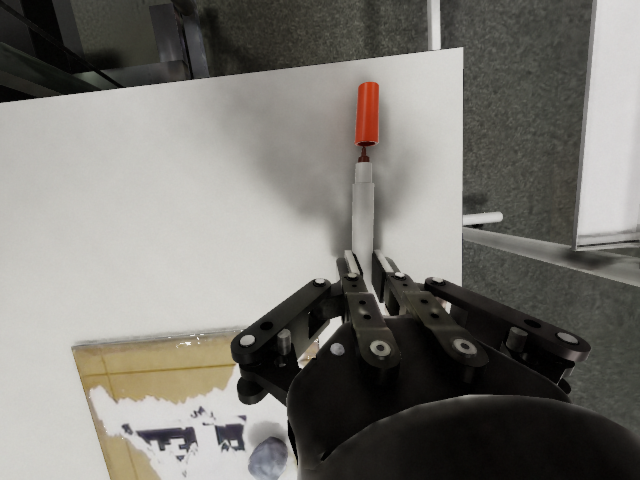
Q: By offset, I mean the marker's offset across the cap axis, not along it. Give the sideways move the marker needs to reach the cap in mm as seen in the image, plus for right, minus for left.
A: +2 mm
